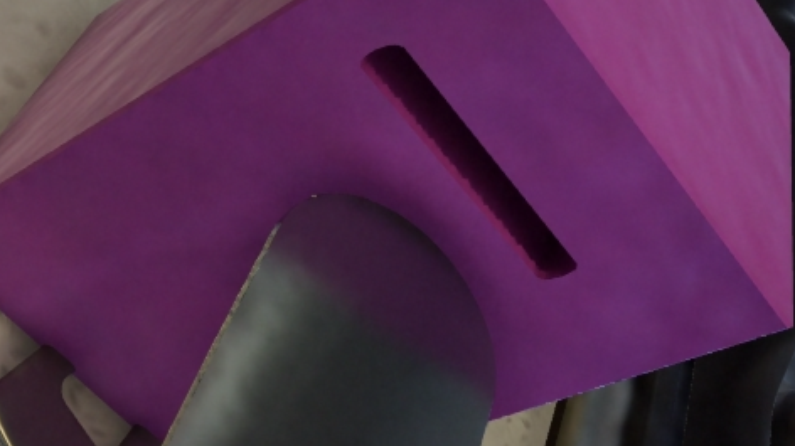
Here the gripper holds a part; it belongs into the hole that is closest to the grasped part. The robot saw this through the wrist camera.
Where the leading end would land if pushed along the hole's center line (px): [431, 204]
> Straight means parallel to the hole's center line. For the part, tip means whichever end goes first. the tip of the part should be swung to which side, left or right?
left
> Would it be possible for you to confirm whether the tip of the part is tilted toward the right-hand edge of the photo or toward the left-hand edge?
It is tilted toward the right-hand edge.
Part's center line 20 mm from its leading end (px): [360, 389]
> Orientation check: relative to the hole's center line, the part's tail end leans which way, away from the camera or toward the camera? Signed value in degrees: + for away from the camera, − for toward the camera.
+1
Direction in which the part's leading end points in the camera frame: [0.28, -0.64, 0.72]
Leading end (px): [421, 235]
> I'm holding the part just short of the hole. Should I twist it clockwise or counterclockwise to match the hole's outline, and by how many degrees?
Clockwise, 9 degrees.
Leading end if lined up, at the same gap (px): [463, 200]
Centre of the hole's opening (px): [473, 169]
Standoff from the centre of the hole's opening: 4.8 mm
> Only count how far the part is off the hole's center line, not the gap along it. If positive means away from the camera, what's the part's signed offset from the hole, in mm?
+6.1 mm
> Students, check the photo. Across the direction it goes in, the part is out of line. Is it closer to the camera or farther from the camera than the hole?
Farther
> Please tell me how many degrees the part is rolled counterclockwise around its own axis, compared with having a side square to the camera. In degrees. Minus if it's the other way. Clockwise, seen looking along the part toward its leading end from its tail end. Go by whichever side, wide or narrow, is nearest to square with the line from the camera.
-27
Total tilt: 3°
